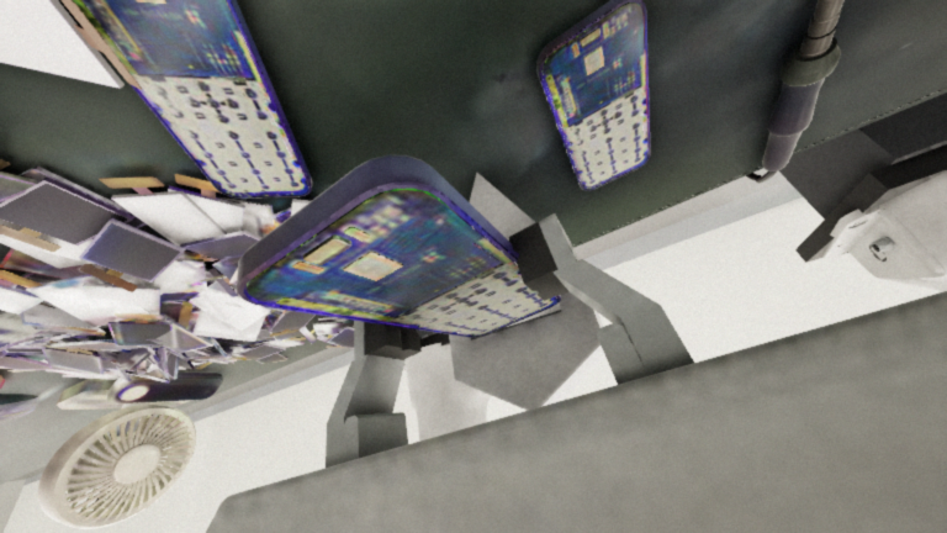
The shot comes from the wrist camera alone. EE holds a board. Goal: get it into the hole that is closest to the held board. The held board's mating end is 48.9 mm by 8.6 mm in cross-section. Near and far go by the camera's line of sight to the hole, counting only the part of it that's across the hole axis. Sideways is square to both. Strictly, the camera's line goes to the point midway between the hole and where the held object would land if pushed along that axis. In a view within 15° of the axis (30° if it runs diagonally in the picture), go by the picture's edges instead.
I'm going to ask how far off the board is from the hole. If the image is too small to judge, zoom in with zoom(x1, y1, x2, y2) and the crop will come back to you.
zoom(240, 0, 730, 490)
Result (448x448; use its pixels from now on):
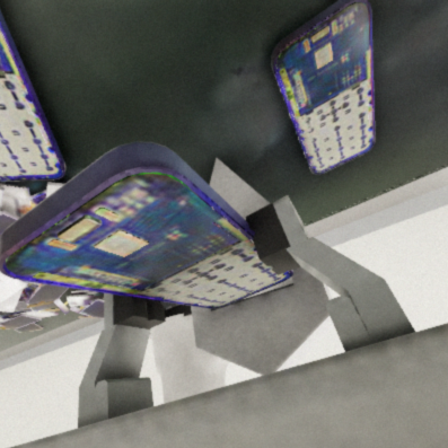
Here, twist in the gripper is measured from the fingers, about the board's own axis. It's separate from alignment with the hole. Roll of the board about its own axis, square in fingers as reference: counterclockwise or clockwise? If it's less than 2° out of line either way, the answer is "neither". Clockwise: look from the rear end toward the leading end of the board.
neither
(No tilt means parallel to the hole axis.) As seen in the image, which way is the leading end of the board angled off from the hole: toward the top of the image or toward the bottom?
top
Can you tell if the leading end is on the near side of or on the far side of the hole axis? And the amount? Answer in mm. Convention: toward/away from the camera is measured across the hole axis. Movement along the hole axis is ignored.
near side, 2.5 mm
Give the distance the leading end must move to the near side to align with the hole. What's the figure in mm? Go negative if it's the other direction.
-2.5
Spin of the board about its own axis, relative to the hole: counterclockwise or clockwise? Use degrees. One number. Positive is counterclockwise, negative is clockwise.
5.1
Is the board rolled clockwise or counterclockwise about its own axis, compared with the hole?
counterclockwise
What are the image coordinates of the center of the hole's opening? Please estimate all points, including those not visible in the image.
(248, 290)
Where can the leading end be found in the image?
(253, 287)
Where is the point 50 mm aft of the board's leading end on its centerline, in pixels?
(209, 269)
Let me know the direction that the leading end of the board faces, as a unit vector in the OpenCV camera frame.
[0.46, 0.28, 0.84]
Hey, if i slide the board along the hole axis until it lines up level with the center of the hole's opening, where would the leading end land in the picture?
(254, 287)
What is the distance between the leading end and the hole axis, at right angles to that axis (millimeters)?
3.9 mm
